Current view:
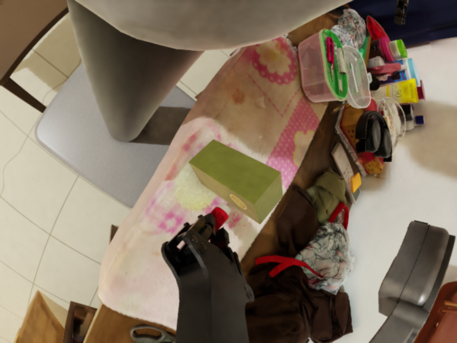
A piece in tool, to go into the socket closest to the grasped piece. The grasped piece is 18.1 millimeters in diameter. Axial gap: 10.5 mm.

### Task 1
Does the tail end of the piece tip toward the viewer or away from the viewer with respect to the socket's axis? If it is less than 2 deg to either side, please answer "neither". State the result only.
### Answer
Toward
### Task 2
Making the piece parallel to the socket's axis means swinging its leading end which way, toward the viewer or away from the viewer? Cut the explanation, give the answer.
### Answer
Toward
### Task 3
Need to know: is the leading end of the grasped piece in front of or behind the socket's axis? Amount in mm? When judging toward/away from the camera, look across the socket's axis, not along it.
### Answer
Unclear from this view: probably between 9.0 mm behind and 26.0 mm behind. I'd look again from closer, or from another side.
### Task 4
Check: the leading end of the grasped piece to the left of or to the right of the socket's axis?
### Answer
Left
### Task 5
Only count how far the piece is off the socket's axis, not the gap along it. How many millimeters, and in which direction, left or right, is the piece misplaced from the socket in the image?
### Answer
5.2 mm, left
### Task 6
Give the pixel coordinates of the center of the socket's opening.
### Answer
(238, 201)
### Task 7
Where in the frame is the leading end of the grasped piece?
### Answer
(226, 207)
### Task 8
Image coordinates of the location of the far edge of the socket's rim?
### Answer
(236, 203)
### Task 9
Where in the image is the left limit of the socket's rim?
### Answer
(231, 195)
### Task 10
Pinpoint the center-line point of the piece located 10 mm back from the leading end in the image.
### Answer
(220, 214)
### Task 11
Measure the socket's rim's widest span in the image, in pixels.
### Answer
18
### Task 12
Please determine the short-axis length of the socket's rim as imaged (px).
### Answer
5
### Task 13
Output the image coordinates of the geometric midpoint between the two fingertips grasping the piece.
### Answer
(212, 223)
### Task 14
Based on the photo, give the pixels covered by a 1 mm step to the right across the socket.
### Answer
1.0
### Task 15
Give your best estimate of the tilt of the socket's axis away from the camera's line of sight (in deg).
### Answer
75
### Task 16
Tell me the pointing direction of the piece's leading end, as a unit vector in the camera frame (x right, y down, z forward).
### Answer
[0.61, -0.64, 0.47]
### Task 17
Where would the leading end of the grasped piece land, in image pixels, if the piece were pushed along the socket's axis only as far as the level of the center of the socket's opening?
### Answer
(232, 200)
